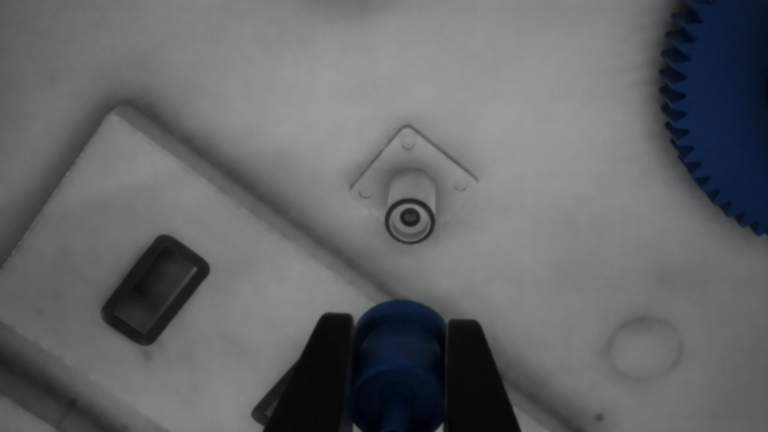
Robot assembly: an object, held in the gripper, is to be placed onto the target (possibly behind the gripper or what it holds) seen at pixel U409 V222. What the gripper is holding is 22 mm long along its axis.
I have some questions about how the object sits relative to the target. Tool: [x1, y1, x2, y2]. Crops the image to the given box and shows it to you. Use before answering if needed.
[290, 102, 620, 432]
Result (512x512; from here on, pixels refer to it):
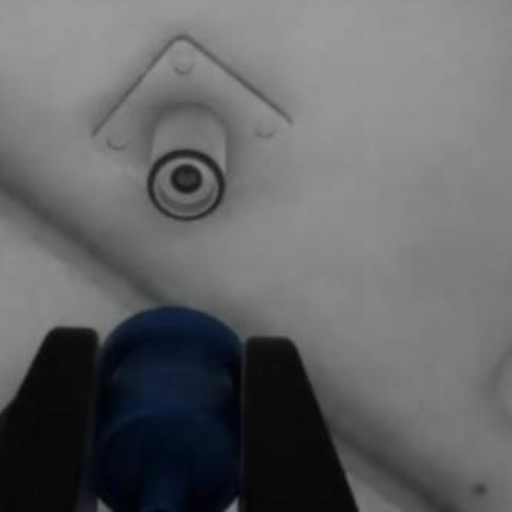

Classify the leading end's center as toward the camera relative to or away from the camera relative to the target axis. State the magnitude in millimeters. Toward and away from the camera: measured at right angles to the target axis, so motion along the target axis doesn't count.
away, 8 mm

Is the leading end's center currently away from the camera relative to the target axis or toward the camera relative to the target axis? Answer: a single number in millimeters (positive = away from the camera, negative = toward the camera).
+8

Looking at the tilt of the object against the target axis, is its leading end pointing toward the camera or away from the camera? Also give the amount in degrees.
toward, 1°

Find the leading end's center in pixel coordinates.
[173, 370]

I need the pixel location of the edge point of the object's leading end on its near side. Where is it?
[179, 303]

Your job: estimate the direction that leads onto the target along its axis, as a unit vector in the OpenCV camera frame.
[0.06, -0.40, 0.92]

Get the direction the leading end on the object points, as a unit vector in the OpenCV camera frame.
[0.06, -0.41, 0.91]

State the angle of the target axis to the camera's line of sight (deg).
24°

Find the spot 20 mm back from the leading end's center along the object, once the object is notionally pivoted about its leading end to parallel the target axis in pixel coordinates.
[162, 504]

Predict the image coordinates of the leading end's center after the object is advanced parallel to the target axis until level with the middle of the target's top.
[183, 250]

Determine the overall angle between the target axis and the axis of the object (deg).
1°
